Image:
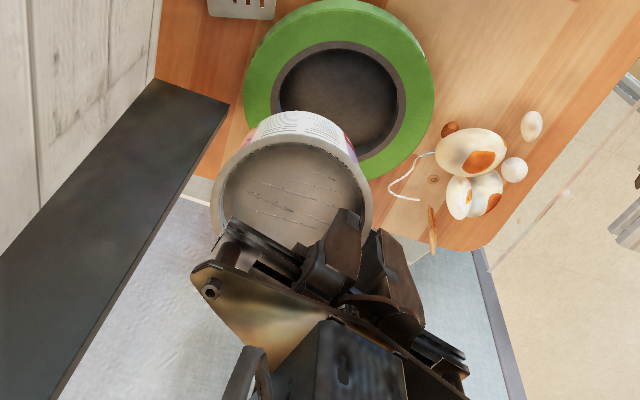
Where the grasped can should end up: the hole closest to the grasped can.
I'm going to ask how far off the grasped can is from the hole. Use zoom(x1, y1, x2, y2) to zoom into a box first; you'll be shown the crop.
zoom(180, 0, 500, 320)
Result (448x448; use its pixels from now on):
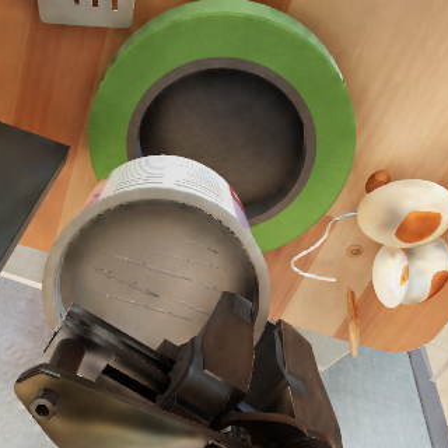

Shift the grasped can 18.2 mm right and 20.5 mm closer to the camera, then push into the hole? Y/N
No. Swing the grasped can's back end 17° farther from the camera, pivoting on its leading end. Then make that move, and push it straight in.
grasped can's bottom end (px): x=164, y=240
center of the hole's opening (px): x=220, y=152
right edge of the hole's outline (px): x=304, y=160
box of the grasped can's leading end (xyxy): [78, 155, 249, 318]
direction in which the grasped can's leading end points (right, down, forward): [-0.01, -0.37, 0.93]
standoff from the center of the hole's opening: 33.7 mm
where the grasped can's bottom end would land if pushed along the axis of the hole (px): x=170, y=194
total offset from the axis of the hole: 27.5 mm
